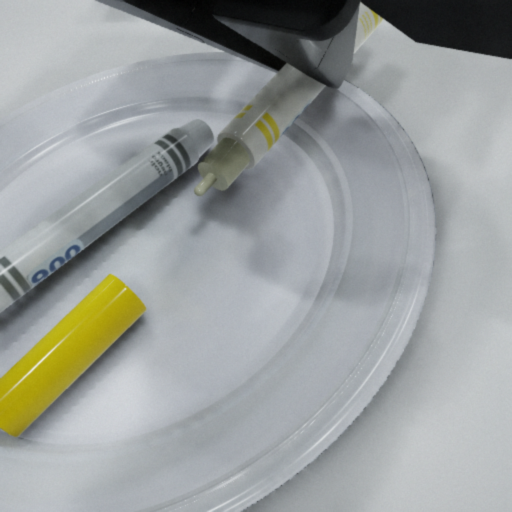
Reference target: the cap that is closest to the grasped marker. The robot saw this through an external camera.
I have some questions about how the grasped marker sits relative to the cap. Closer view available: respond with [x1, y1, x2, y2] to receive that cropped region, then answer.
[20, 70, 290, 340]
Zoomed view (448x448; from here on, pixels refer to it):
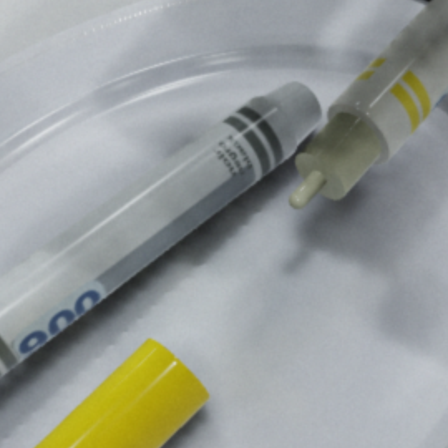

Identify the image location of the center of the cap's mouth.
(179, 368)

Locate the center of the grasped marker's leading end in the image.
(292, 206)

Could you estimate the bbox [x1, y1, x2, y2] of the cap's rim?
[149, 339, 209, 397]

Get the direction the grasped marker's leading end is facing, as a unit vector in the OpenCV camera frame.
[-0.57, 0.72, -0.40]

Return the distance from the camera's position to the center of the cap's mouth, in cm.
15.6 cm

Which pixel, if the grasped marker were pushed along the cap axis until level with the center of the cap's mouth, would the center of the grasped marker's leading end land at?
(155, 336)

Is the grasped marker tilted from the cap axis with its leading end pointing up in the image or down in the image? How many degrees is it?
Down, 4°

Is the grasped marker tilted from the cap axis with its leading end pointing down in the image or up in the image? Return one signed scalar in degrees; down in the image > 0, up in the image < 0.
4

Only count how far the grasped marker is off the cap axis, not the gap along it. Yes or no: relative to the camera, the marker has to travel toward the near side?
No

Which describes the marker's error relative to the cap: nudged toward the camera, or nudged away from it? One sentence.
It's nudged toward the camera.
